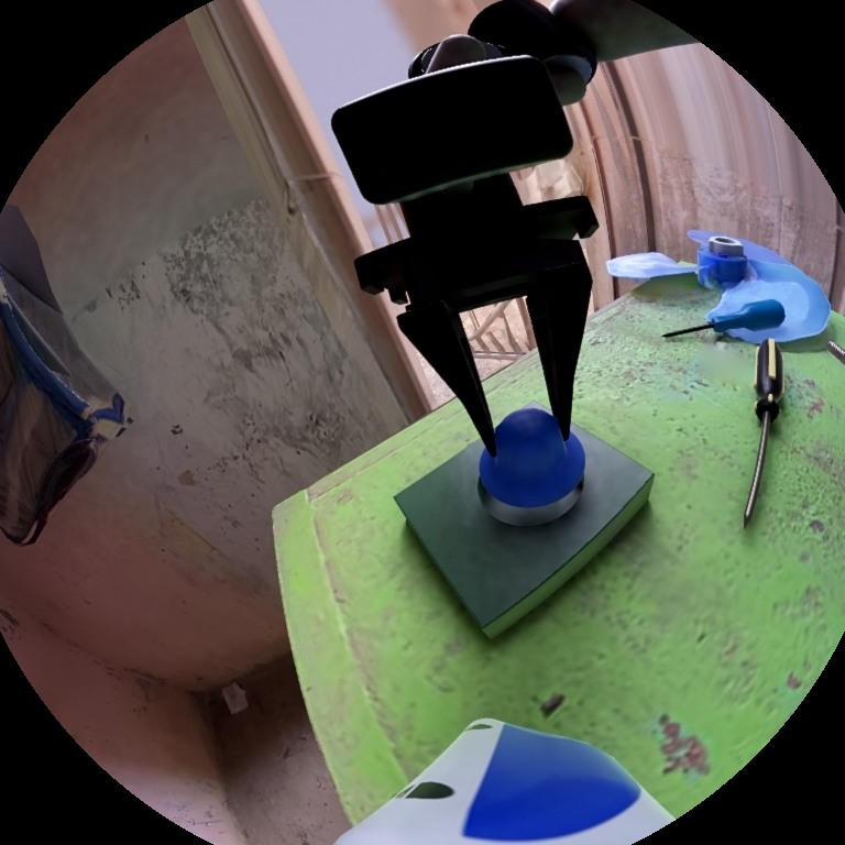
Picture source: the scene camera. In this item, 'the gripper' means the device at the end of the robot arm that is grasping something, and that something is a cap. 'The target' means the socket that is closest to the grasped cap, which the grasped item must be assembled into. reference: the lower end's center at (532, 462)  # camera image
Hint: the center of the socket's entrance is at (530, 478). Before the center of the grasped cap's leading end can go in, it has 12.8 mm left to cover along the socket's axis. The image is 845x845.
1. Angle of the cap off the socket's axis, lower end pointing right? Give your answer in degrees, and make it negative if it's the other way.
-1

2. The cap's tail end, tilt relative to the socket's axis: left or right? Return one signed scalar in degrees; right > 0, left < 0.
1

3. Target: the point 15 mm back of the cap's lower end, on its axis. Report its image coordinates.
(529, 442)

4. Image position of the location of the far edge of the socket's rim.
(523, 440)

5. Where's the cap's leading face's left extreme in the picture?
(479, 472)

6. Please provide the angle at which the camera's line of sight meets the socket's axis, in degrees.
39 degrees

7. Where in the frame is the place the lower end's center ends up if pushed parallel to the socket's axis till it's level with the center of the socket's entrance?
(534, 477)

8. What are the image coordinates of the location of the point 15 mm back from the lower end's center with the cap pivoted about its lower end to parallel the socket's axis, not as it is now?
(528, 442)
